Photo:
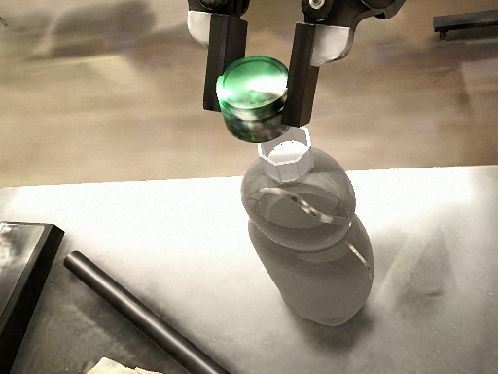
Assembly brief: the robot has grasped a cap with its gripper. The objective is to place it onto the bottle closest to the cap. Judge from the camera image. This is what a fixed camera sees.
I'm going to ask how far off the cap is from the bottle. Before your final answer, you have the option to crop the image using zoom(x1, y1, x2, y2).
zoom(190, 60, 340, 210)
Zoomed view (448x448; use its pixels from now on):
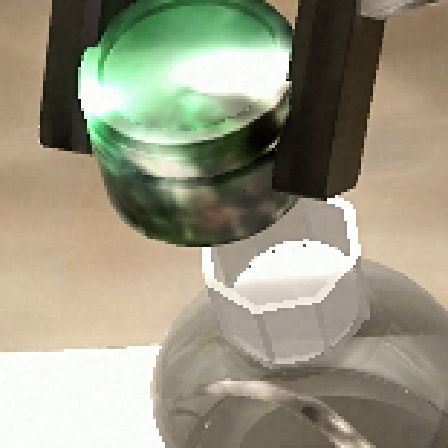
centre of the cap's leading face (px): (207, 164)
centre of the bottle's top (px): (278, 243)
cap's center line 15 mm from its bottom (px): (194, 88)
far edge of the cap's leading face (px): (188, 91)
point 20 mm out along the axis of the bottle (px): (256, 156)
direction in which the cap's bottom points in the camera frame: [0.14, 0.54, 0.83]
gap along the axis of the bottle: 14 mm
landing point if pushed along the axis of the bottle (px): (226, 224)
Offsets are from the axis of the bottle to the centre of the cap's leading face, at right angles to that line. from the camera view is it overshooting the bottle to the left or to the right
to the left
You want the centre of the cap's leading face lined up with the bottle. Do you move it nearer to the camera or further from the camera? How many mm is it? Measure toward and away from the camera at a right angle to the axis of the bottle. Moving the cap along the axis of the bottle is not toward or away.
nearer, 6 mm
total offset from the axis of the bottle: 9 mm
